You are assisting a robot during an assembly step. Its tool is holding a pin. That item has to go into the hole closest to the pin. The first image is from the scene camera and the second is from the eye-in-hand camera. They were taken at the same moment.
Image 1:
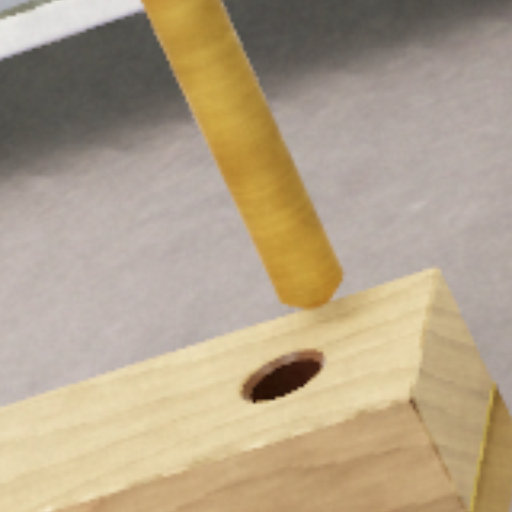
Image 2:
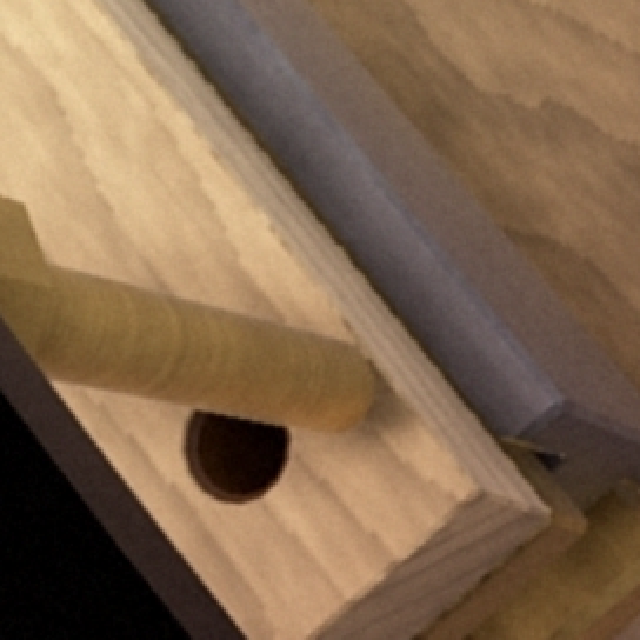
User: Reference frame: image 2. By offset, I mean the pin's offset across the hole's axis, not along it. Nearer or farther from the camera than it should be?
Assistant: nearer

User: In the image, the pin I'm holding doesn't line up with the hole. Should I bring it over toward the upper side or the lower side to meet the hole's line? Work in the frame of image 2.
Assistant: lower

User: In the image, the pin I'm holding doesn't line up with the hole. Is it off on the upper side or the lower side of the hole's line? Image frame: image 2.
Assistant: upper

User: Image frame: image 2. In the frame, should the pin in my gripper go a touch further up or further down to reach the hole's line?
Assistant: down

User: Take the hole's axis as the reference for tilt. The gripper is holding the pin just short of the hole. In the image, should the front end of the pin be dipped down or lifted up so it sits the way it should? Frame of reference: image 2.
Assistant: down
